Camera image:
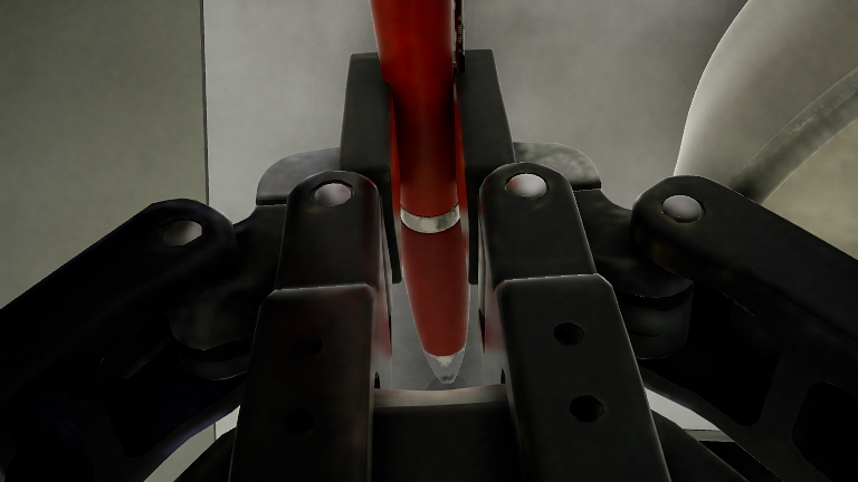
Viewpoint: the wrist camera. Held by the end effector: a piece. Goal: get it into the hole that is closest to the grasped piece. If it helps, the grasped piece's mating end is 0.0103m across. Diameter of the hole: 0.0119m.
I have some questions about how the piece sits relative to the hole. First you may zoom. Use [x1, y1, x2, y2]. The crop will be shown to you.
[350, 280, 550, 480]
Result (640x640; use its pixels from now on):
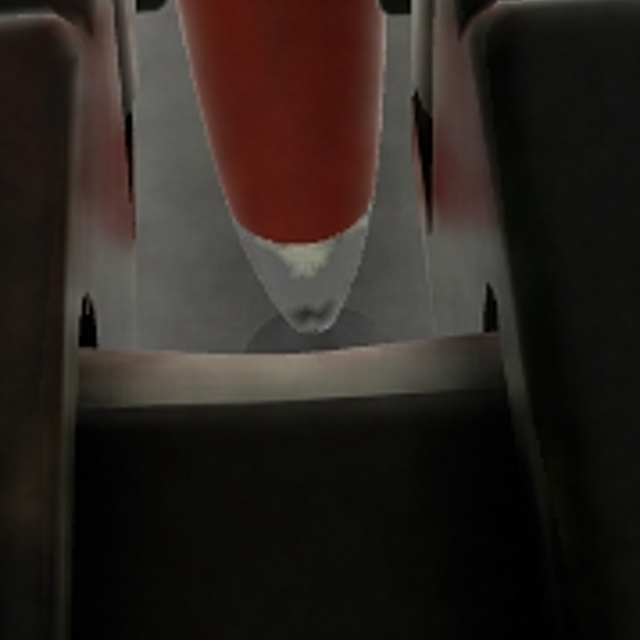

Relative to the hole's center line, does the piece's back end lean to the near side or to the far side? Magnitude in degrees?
far side, 6 deg

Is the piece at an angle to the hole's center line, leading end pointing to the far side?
no

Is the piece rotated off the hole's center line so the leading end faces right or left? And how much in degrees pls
left, 1 deg

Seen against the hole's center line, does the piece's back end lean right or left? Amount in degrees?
right, 1 deg

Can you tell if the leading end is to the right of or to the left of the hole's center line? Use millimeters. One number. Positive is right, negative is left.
0

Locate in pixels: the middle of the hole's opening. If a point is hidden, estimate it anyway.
[319, 375]

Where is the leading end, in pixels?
[312, 317]

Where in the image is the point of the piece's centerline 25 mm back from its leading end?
[289, 85]

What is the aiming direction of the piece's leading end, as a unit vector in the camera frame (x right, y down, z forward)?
[0.07, 0.72, 0.69]

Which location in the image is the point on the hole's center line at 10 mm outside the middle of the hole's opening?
[309, 304]

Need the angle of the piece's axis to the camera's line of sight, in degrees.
37 deg

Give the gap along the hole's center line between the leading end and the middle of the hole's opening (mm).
8 mm

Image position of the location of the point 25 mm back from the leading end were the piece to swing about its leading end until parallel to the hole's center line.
[285, 118]

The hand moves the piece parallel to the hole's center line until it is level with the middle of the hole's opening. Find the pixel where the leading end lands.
[319, 370]
